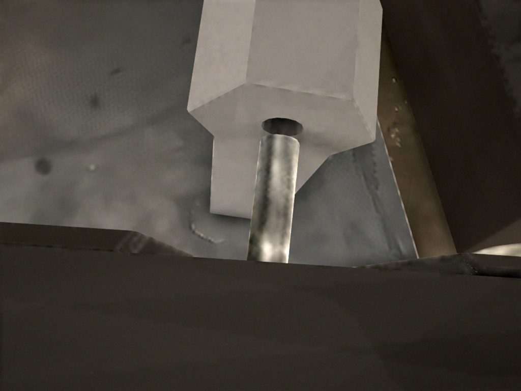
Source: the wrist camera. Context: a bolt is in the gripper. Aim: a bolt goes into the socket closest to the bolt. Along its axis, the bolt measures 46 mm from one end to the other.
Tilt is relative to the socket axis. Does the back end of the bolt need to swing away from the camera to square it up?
No

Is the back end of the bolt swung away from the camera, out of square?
Yes

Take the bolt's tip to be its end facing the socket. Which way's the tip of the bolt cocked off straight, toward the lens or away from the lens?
Toward

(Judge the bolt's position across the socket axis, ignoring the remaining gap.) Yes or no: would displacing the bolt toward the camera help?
Yes
